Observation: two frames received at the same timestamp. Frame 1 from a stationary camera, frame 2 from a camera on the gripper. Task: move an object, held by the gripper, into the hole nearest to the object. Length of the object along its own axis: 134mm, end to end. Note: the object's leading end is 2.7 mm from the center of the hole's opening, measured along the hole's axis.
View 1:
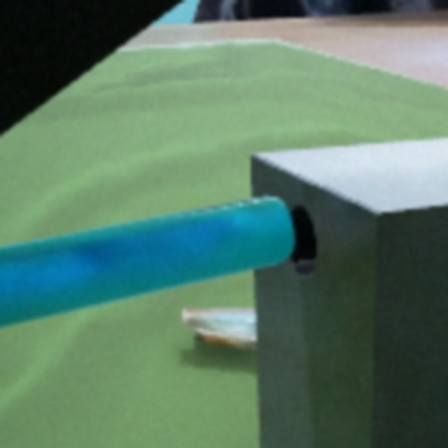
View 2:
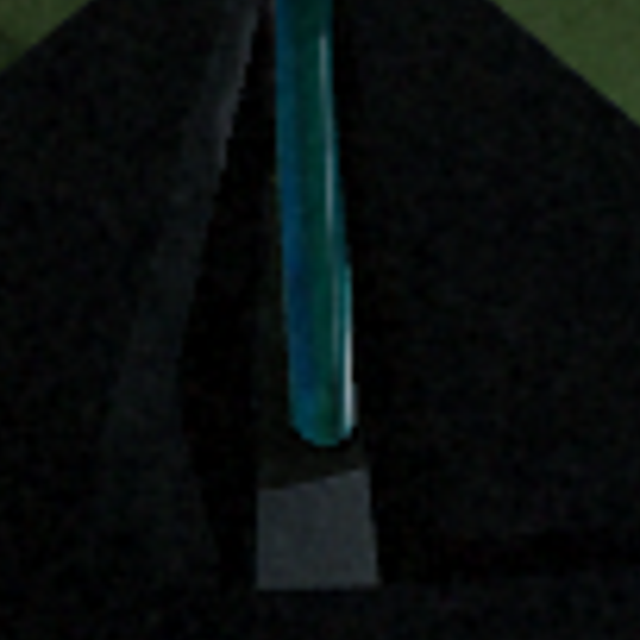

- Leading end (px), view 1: (284, 227)
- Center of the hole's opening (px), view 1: (301, 242)
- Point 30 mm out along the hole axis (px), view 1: (31, 281)
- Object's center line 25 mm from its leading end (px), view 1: (56, 276)
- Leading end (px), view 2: (323, 426)
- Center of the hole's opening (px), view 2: (325, 426)
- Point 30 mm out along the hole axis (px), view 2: (314, 216)
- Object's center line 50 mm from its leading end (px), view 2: (305, 5)
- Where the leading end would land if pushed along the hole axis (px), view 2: (324, 443)
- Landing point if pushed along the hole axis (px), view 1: (305, 224)
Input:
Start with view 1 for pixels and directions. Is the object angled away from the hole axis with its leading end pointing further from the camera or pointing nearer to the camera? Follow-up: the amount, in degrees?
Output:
Nearer, 3 degrees
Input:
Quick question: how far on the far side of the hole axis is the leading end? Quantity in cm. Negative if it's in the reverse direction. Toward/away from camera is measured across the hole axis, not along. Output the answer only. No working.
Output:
-0.2
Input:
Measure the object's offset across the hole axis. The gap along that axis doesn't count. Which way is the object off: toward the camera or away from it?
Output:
Toward the camera, 2 mm.
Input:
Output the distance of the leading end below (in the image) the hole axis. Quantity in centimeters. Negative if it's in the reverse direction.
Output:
-0.2
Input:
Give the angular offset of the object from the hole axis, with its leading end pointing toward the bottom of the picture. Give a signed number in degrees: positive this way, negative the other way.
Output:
-4
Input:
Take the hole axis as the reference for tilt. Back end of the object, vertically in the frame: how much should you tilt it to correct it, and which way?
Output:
4°, up
